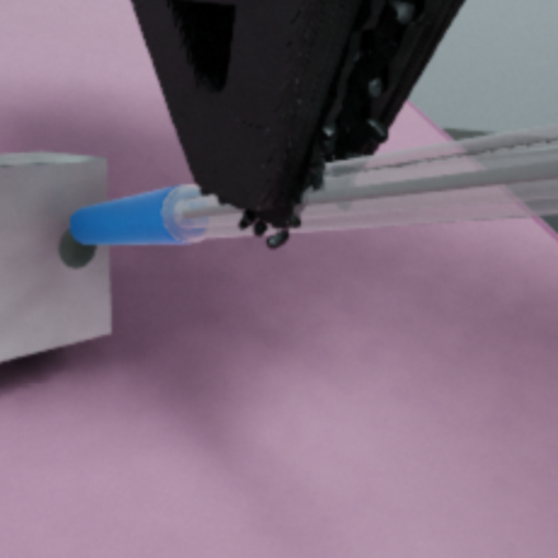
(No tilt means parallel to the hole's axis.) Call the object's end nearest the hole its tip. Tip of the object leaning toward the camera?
No
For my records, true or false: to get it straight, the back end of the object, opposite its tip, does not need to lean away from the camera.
False
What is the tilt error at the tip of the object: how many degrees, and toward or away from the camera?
12° away from the camera
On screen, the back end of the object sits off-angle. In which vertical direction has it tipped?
Up
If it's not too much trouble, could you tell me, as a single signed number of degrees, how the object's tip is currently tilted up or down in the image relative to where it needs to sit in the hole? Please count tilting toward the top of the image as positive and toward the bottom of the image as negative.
-7°
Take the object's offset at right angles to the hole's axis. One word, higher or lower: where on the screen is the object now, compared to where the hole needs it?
higher
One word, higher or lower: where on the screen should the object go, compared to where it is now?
lower
